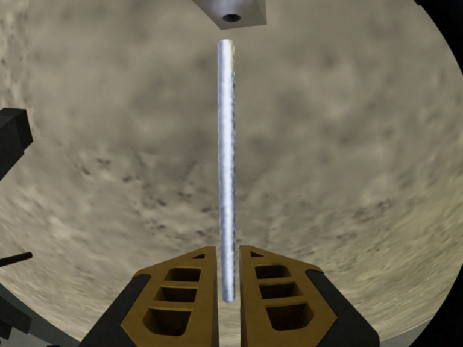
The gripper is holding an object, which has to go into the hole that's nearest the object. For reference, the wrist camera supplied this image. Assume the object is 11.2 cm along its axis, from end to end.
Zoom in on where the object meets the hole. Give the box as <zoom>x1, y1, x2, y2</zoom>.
<zoom>150, 0, 310, 160</zoom>
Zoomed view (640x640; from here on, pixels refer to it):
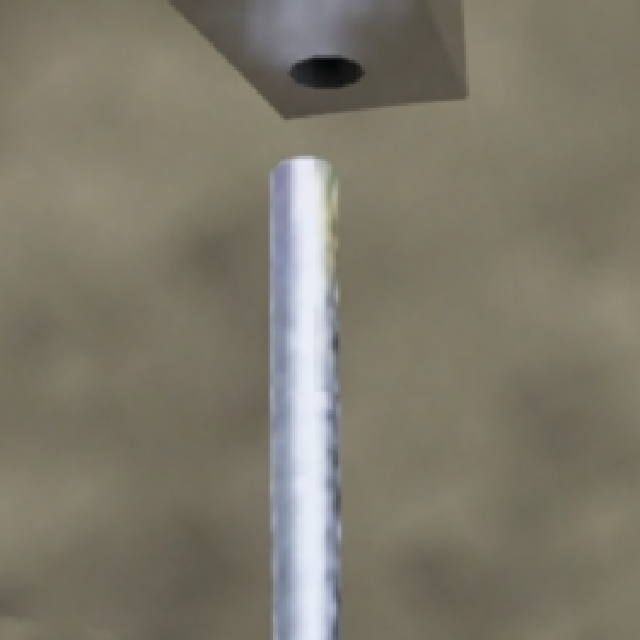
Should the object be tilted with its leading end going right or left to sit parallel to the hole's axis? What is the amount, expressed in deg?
0°
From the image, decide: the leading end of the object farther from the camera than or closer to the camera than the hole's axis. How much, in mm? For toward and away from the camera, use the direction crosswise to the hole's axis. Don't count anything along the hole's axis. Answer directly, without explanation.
4 mm farther
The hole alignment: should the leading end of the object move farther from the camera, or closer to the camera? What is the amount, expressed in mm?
4 mm closer
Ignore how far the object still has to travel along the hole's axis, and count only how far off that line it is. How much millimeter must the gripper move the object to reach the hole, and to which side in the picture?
2 mm to the right
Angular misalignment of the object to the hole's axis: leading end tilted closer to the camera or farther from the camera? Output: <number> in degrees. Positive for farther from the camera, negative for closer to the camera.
-1
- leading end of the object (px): (303, 166)
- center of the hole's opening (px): (326, 72)
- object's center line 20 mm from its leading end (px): (304, 368)
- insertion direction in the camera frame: [-0.01, -0.98, -0.19]
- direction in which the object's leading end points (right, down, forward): [-0.01, -0.98, -0.20]
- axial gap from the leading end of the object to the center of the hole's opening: 8 mm
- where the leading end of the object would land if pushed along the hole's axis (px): (303, 90)
